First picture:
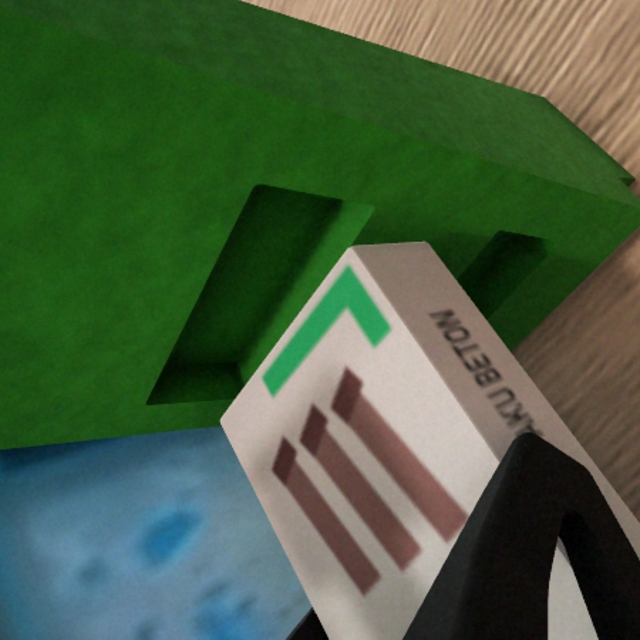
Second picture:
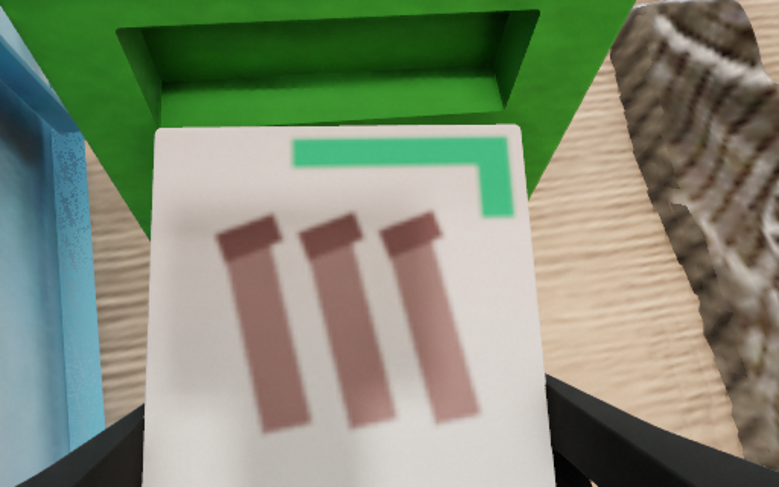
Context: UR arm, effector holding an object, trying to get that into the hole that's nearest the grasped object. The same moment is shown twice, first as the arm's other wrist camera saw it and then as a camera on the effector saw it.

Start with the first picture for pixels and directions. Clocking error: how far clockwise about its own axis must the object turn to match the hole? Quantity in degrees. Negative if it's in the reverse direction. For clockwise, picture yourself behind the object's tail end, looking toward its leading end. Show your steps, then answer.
Across its leading end, its midline runs from (273, 345) to (351, 328)
Matched to the hole, that would run from (273, 345) to (351, 328)
So it's rolled about 0°
So: 0
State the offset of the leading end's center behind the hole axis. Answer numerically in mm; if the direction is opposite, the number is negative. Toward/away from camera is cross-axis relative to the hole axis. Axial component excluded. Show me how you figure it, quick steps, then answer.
The first picture: leading end at (314, 336), hole at (252, 313)
The second picture: leading end at (341, 149), hole at (336, 75)
Let g be the gap along the axis, d the offset away from the first picture's camera, and s the offset to the right in the first picture
s ≈ 11.3 mm
In the first picture it looks 10.4 mm out along the axis: 0.81 g + 0.59 d - 0.03 s = 10.4
In the second picture it looks -0.5 mm across the axis (right is positive): -0.82 d + 0.58 s = -0.5
Solving: g = 7.0 mm, d = 8.6 mm
So: 8.6
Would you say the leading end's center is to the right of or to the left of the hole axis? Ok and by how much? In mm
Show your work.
Leading end at (314, 336), hole at (252, 313)
Gap along the axis ≈ 7.0 mm
Pushed straight in, it lands at (304, 314)
Its miss has a component of 48.2 px to the right
Scale that way ≈ 4.25 px/mm
Offset = 48.2 / 4.25 = 11.3 mm
So: 11.3 mm right
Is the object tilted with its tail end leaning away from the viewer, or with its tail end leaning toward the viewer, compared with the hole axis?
Away
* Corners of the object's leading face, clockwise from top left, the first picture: (348, 243), (427, 239), (292, 397), (217, 420)
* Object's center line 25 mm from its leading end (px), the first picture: (368, 424)
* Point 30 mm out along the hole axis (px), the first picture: (295, 425)
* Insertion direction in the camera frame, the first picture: [-0.41, -0.74, 0.53]
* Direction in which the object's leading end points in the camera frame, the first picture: [-0.52, -0.77, 0.36]
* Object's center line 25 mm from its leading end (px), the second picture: (345, 271)
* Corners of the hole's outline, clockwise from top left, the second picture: (113, 28), (542, 9), (504, 110), (159, 131)
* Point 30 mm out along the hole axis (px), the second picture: (351, 218)
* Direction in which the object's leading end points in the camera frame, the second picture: [-0.05, -0.97, 0.23]
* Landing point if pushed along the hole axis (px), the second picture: (338, 120)
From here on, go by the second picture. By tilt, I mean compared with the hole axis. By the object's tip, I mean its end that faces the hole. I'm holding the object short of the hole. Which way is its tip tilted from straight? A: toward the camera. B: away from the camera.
A
